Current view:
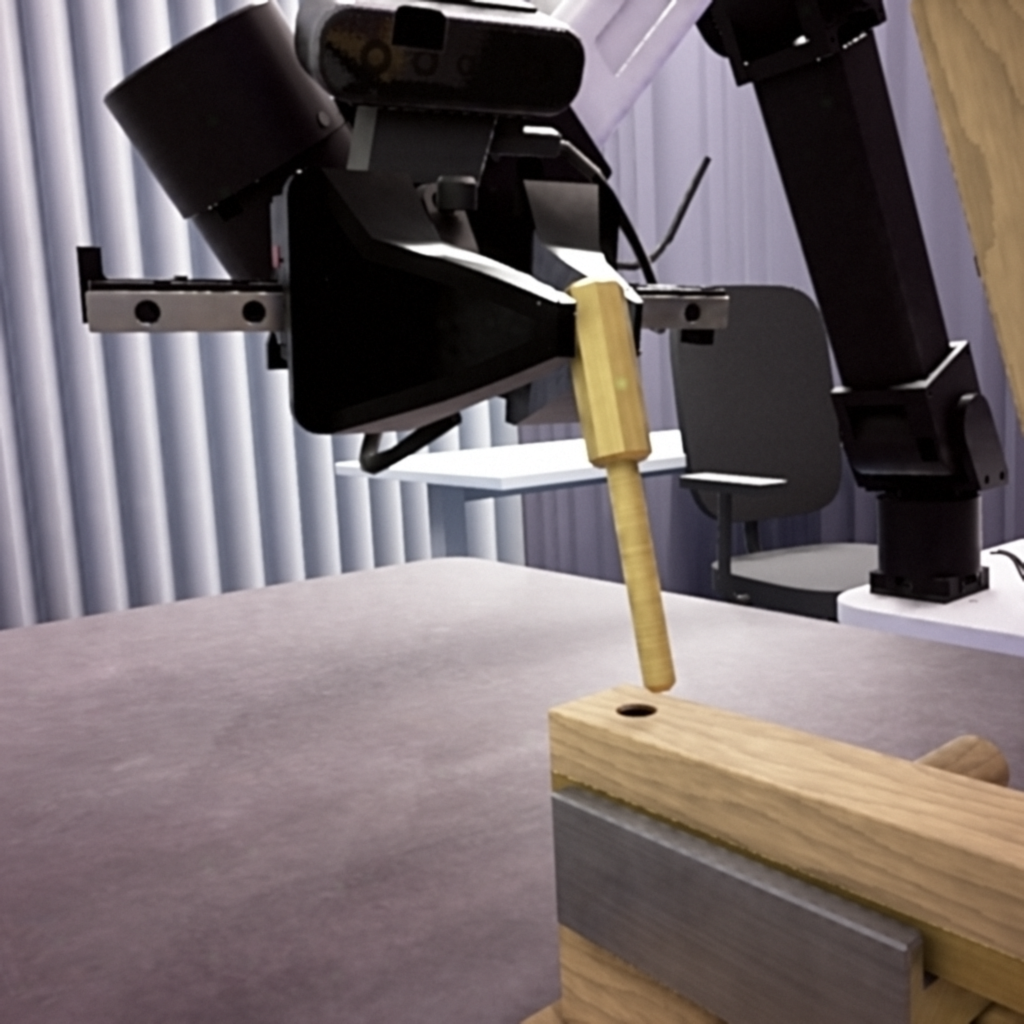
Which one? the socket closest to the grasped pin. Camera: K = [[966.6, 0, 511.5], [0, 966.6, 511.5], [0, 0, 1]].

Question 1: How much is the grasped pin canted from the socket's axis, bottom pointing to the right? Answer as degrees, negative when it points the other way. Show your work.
Bottom at [661, 691]
50 mm back along its center line: [614, 420]
If it were straight, that would be at [651, 410]
The difference has a component of 38.3 px to the left
At about 5.65 px/mm, that's 38.3 / 5.65 = 6.8 mm
Its rear end leans asin(6.8 / 50) = 8° that way, so its bottom points to the right
Final answer: 8

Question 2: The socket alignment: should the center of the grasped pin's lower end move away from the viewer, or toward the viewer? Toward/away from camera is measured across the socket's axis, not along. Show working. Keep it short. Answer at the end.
Bottom at [661, 691], socket at [636, 710]
Gap along the axis ≈ 5.9 mm
Pushed straight in, it lands at [662, 723]
Its miss has a component of 13.4 px toward the viewer
Scale that way ≈ 1.86 px/mm
Offset = 13.4 / 1.86 = 7.2 mm
Final answer: Away

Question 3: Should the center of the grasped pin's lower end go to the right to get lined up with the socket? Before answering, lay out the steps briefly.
Bottom at [661, 691], socket at [636, 710]
Gap along the axis ≈ 5.9 mm
Pushed straight in, it lands at [662, 723]
Its miss has a component of 25.5 px to the right
Scale that way ≈ 5.5 px/mm
Offset = 25.5 / 5.5 = 4.6 mm
Final answer: No

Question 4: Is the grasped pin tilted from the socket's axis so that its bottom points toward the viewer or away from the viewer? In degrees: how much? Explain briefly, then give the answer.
If it were straight, the grasped pin would be seen about 72° from end-on
It's seen about 85° from end-on
Its rear end leans 85 - 72 = 13° away from the viewer, so its bottom points toward the viewer
Final answer: Toward, 13°

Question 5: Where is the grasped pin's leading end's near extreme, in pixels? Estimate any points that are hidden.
[660, 693]

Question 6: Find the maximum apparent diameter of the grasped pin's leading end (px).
34 px

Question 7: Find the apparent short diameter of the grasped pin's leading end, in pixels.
3 px

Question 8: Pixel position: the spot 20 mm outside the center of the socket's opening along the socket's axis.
[632, 605]

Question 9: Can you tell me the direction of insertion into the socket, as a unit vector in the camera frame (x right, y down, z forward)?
[0.05, 0.99, 0.13]

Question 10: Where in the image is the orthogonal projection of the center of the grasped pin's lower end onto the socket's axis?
[635, 679]
